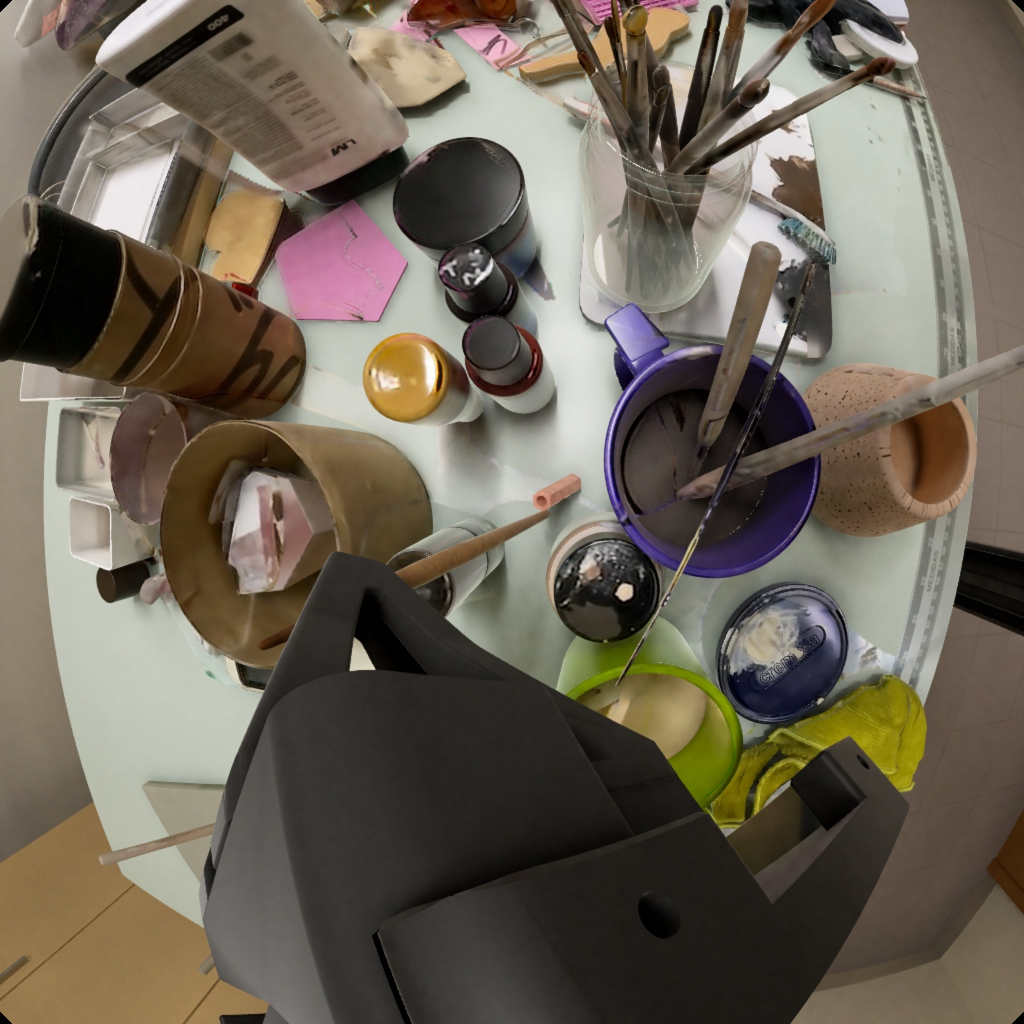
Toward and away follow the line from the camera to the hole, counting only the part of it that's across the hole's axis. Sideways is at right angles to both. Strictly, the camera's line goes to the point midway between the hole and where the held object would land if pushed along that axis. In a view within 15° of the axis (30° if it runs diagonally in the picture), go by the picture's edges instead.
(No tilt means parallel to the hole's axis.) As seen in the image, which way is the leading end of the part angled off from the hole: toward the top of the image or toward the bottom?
bottom
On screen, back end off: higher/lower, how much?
Higher, 2.8°
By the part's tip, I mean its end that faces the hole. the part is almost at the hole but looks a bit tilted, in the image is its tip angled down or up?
its tip is angled down.
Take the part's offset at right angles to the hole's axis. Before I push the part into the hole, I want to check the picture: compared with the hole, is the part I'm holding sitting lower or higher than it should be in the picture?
lower
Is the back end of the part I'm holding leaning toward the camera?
Yes.
